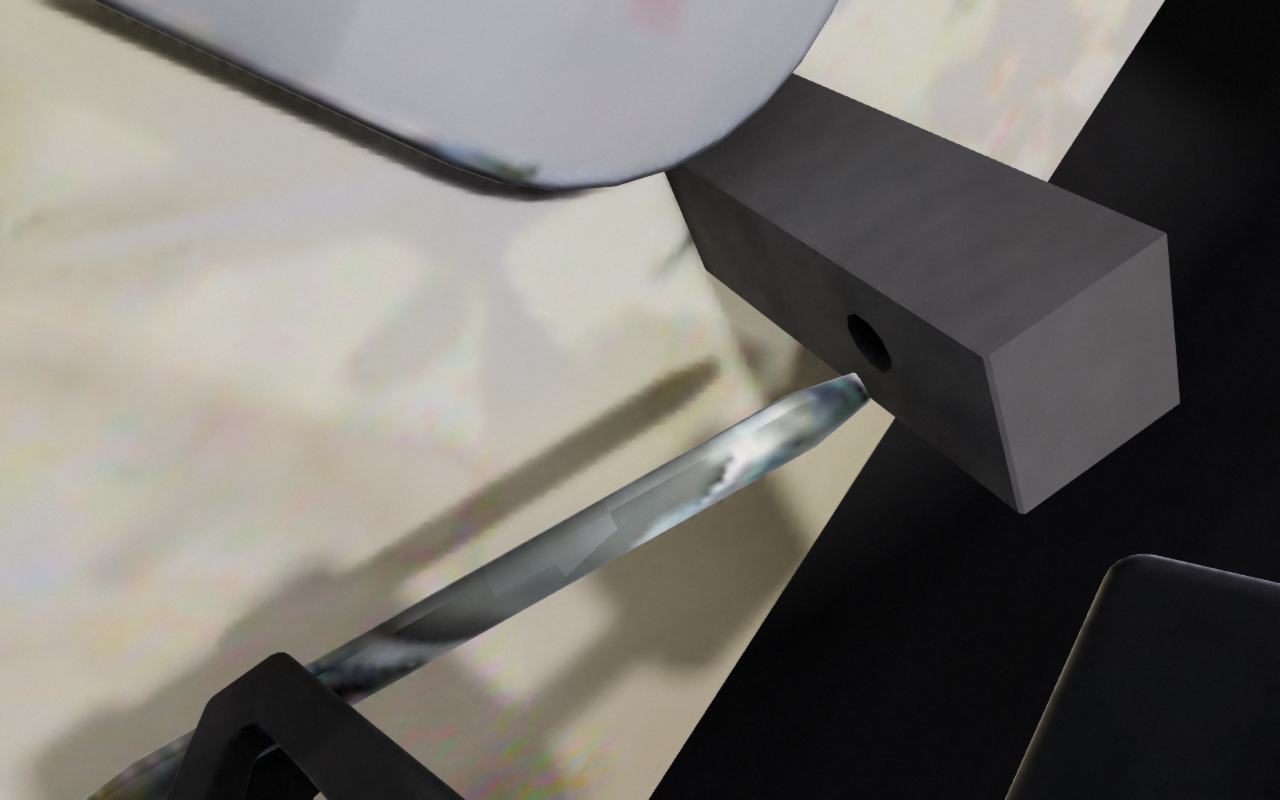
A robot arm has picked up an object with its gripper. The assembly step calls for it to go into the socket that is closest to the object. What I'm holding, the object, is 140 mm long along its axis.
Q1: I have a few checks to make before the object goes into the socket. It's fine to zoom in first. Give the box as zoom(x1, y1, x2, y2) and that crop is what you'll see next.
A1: zoom(690, 220, 970, 500)
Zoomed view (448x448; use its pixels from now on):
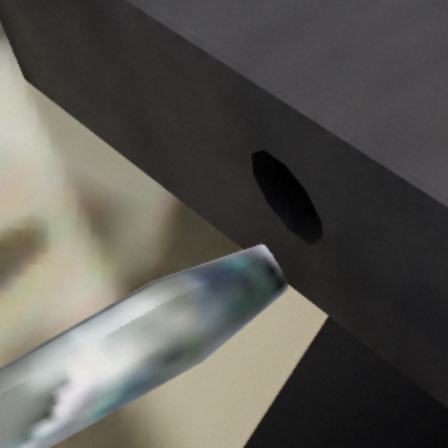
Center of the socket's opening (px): [286, 197]
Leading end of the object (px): [275, 266]
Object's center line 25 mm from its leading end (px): [47, 393]
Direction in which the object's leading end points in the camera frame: [0.87, -0.49, -0.05]
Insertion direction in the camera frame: [0.83, -0.55, 0.13]
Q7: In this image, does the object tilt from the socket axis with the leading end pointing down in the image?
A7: Yes
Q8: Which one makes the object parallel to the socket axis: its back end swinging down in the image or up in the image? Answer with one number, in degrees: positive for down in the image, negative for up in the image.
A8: 5
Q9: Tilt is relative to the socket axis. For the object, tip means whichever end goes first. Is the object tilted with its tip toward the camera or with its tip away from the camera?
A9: It's tilted 10° with its tip toward the camera.
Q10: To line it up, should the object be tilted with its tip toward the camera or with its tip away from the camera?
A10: Tilt it 10° with its tip away from the camera.
